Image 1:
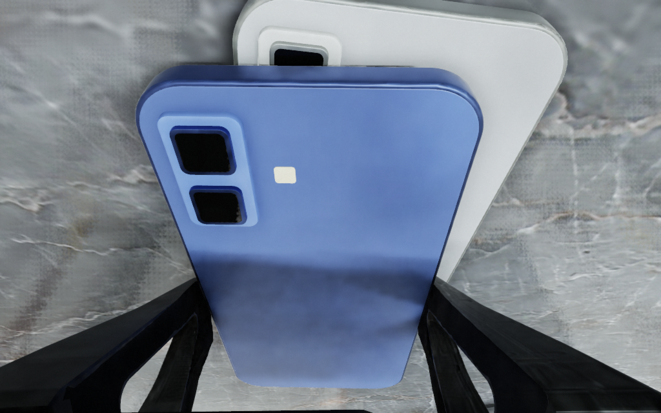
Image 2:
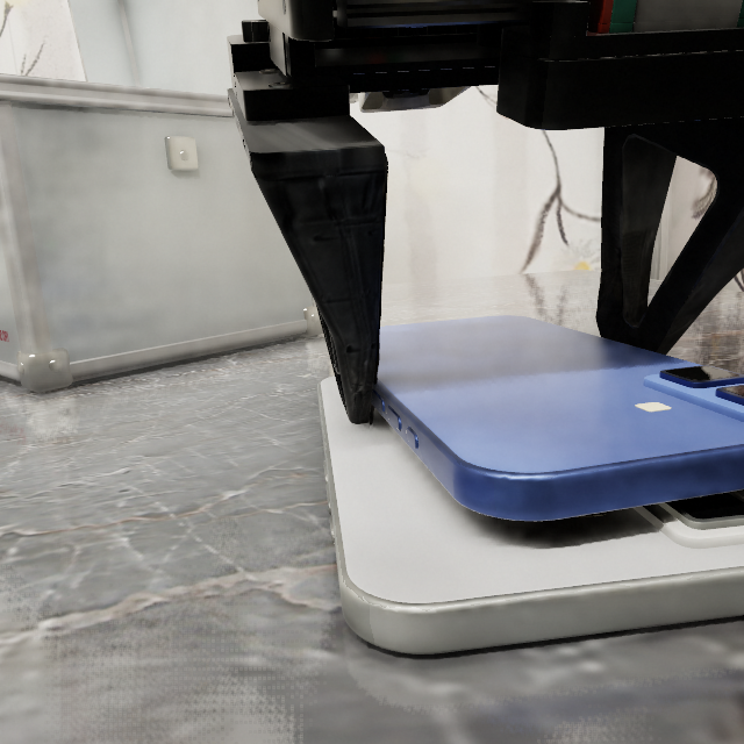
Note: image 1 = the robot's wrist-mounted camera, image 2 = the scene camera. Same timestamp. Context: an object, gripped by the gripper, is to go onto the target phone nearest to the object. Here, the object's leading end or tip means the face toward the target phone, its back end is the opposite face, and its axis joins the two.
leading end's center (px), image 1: (316, 278)
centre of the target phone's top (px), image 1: (356, 247)
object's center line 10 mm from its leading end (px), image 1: (315, 305)
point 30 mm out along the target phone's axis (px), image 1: (359, 335)
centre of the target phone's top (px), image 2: (474, 426)
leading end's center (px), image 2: (508, 388)
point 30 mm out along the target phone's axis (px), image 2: (469, 300)
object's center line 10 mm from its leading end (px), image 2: (507, 349)
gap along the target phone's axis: 6 mm
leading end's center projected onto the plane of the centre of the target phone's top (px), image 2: (508, 410)
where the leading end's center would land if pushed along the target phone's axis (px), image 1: (317, 264)

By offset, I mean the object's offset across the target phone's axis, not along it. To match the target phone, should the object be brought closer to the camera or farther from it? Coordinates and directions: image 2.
Closer

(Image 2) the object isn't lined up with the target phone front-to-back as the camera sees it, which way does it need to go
forward, toward the camera

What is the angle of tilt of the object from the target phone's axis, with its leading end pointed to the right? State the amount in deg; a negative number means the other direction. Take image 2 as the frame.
0

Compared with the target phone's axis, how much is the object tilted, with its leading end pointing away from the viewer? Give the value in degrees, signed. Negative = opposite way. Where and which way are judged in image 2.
0

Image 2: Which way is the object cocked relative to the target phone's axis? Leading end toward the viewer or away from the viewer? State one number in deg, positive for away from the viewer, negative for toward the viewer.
0

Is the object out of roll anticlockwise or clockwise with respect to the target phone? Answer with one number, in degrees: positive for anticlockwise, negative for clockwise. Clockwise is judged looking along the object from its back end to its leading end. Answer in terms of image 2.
6
